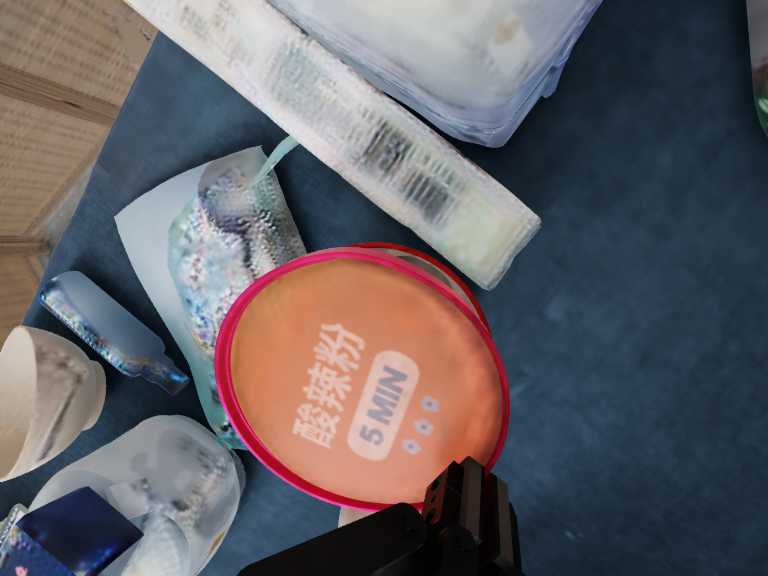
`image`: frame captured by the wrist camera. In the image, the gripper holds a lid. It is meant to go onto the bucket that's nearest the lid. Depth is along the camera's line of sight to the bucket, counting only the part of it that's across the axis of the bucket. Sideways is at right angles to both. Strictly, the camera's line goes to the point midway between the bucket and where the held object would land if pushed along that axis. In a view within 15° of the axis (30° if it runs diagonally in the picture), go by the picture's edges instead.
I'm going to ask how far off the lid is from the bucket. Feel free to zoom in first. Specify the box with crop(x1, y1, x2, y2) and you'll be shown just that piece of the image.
crop(140, 116, 600, 576)
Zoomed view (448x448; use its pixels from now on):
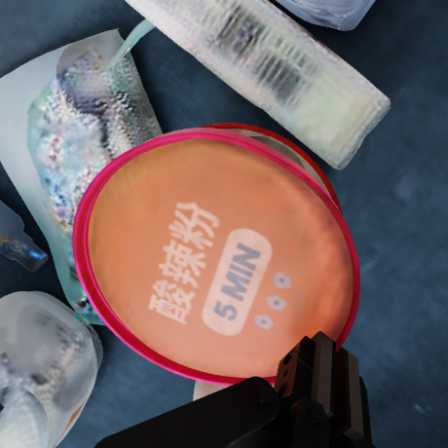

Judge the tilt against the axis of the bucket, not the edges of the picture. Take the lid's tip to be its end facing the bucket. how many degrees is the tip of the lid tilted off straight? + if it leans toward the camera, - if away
+10°

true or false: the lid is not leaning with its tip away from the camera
true

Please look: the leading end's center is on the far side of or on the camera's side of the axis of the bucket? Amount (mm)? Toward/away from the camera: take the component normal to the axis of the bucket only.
4.8 mm to the far side

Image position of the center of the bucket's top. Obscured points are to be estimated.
[232, 236]

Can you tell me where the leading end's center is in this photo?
[216, 260]

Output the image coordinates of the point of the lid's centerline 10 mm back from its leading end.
[209, 272]

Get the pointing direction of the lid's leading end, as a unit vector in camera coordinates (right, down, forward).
[0.23, -0.30, 0.93]

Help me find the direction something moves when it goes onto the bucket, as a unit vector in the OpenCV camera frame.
[0.17, -0.15, 0.97]

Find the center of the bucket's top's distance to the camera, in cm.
19.9 cm

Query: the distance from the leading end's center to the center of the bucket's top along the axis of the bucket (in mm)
22.2

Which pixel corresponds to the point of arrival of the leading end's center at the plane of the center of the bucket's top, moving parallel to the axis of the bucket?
[226, 243]
